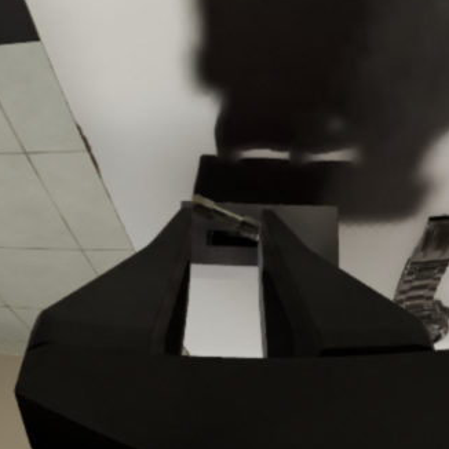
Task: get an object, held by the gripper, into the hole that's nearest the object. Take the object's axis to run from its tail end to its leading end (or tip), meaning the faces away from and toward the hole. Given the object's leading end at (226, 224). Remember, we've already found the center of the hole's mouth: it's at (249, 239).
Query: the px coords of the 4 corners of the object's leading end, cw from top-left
(196, 206), (260, 235), (257, 242), (192, 214)
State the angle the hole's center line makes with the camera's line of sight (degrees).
13
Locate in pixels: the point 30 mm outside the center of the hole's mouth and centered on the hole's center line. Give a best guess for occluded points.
(259, 213)
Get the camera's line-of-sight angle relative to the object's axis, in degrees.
20
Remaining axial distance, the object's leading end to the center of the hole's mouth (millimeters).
Hard to tell when looking along the axis: probably 0 to 11 mm. A look from the side would help.
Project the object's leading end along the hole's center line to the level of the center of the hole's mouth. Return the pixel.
(225, 227)
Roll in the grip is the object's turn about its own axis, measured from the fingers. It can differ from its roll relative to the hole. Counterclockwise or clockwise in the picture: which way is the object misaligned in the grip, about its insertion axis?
clockwise
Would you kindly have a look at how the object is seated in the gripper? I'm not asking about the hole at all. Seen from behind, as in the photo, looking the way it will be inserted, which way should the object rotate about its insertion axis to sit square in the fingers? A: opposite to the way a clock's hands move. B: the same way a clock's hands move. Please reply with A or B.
A
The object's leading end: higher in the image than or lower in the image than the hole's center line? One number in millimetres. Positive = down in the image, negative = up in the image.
-3.5
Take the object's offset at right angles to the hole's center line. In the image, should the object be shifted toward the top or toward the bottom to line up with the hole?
Toward the bottom
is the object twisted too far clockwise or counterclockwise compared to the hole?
clockwise
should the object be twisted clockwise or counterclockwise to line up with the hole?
counterclockwise
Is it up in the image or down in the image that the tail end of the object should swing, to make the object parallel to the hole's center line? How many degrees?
6° down
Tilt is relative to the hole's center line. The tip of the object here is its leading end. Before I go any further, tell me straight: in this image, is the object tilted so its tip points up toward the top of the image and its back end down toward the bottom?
No
